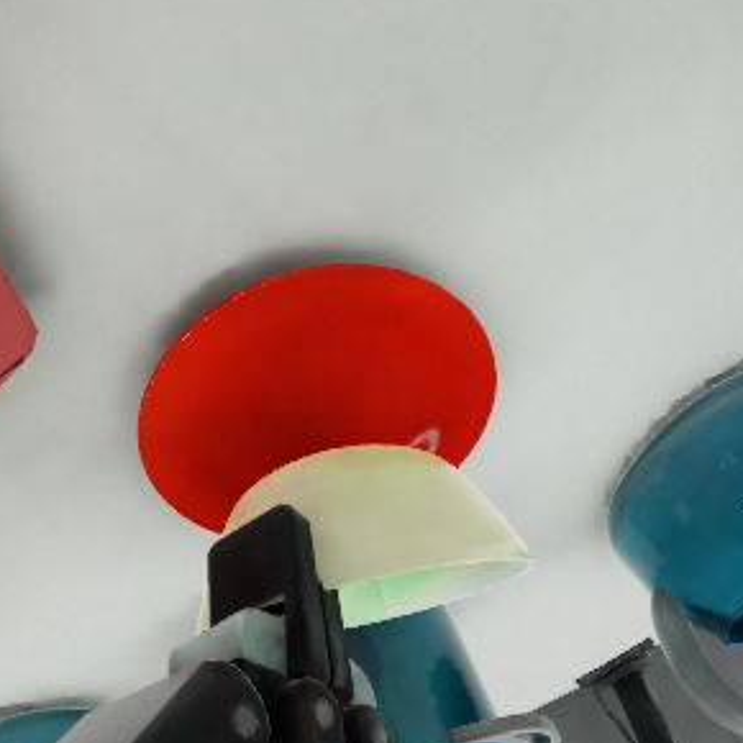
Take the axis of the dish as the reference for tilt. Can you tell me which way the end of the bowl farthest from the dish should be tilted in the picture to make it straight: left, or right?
Right

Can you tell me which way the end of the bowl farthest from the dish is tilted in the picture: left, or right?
Left

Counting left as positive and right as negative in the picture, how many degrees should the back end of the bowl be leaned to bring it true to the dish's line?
-6°

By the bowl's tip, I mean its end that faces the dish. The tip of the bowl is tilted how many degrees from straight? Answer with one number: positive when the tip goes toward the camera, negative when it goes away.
+22°

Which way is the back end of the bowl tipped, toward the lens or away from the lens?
Away from the lens
